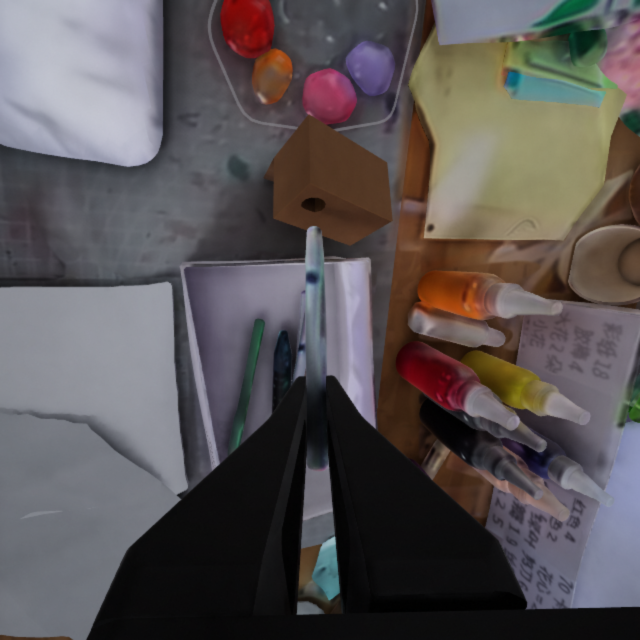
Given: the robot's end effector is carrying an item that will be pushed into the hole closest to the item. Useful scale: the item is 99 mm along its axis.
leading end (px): [314, 228]
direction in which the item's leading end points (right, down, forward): [-0.02, -0.95, 0.31]
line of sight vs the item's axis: 56°
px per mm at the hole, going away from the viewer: 1.3
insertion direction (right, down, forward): [-0.03, -0.97, 0.25]
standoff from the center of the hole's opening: 12 mm
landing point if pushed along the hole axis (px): [313, 204]
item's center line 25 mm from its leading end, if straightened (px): [315, 280]
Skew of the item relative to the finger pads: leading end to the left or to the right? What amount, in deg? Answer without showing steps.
0°
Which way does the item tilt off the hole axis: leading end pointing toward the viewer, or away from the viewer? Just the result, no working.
away
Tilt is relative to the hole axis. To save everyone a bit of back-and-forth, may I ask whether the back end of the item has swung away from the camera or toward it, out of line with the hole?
Toward
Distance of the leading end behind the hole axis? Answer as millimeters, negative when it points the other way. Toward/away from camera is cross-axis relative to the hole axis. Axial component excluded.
0
